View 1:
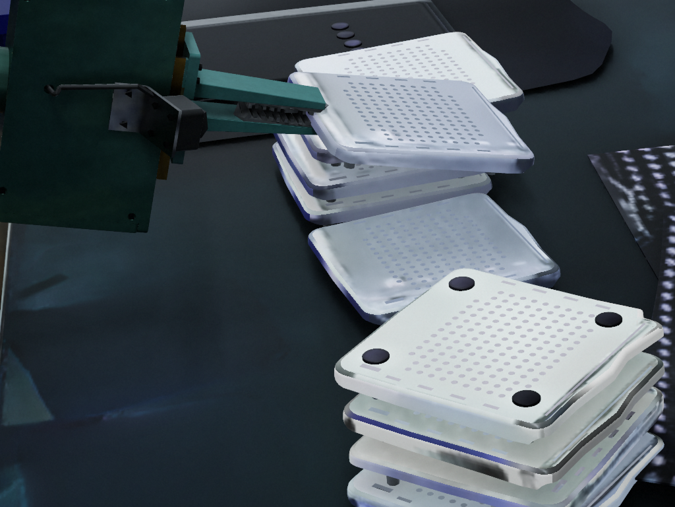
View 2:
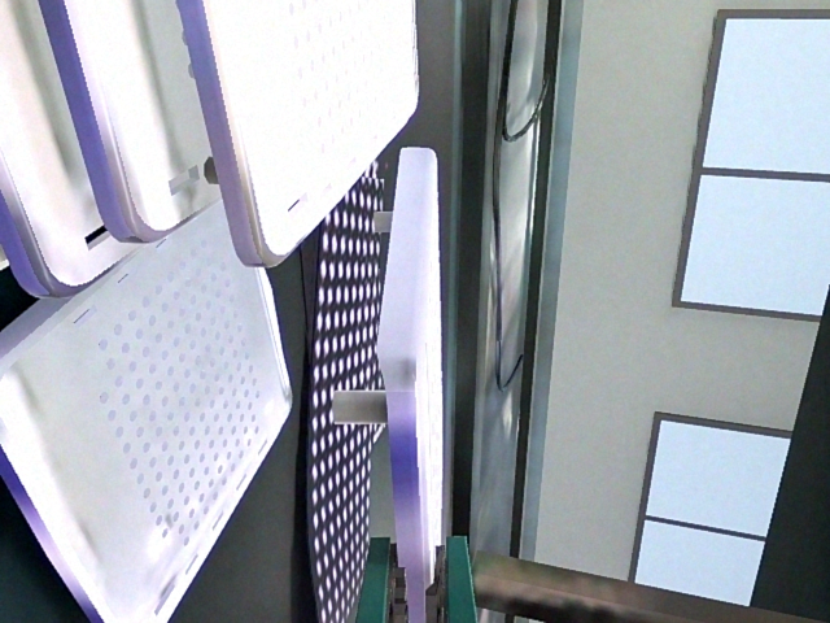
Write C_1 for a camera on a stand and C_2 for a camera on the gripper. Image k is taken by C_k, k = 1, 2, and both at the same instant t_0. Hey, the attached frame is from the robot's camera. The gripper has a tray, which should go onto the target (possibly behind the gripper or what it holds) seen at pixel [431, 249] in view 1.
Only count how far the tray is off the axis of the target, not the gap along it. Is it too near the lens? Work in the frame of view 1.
No
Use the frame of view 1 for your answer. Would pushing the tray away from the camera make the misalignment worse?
Yes
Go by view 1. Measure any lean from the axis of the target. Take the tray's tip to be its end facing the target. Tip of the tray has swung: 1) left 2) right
1
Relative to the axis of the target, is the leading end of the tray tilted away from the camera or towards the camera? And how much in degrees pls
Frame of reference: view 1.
3° towards
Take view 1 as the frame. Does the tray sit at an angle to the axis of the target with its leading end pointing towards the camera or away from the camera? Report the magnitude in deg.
3° towards
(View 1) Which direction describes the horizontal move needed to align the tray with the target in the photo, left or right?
Right
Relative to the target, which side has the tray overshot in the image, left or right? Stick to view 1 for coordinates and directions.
Left
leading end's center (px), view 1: [400, 141]
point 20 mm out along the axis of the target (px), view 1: [429, 218]
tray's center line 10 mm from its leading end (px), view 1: [403, 125]
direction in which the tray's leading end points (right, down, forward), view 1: [-0.16, 0.90, 0.41]
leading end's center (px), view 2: [370, 421]
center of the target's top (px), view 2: [192, 400]
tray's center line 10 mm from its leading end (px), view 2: [407, 421]
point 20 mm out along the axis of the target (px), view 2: [248, 409]
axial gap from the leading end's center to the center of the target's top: 65 mm
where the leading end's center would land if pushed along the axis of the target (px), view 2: [164, 387]
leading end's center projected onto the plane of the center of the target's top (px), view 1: [407, 242]
